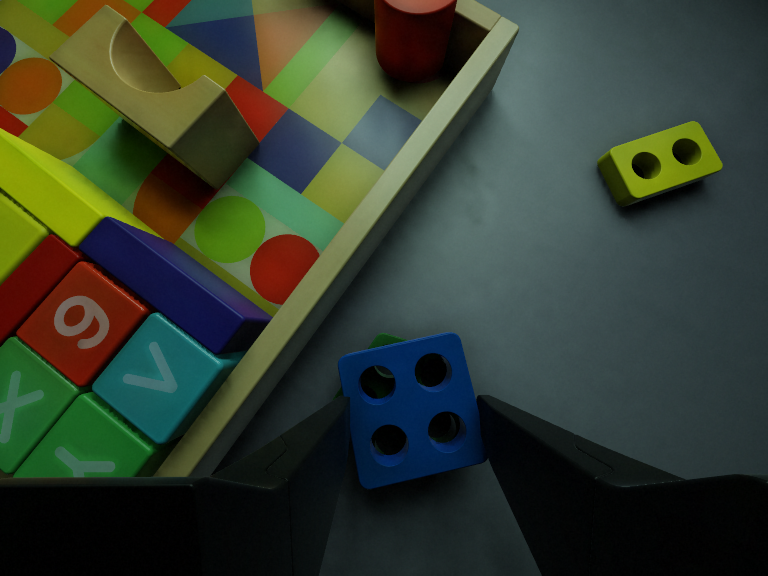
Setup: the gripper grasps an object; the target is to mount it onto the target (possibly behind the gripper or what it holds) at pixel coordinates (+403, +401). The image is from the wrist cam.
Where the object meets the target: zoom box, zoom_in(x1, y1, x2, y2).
zoom_in(310, 290, 560, 540)
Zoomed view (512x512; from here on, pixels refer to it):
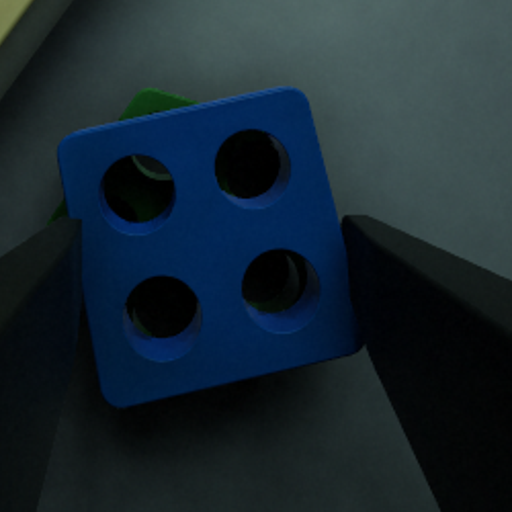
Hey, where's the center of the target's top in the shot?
(191, 228)
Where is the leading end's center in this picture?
(204, 229)
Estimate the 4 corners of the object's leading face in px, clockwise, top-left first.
(60, 134), (293, 82), (354, 330), (108, 387)
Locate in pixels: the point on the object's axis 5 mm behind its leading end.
(206, 236)
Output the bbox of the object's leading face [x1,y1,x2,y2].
[60, 82, 354, 387]
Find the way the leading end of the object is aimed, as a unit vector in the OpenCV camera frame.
[0.00, 0.15, 0.99]
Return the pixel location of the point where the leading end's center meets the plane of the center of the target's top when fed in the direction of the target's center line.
(202, 224)
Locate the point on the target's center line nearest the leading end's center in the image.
(193, 233)
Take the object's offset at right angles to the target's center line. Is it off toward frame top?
Yes
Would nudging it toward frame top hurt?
Yes
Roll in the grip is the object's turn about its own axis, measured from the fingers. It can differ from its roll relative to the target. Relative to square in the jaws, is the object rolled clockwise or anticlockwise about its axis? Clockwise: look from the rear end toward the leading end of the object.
Anticlockwise
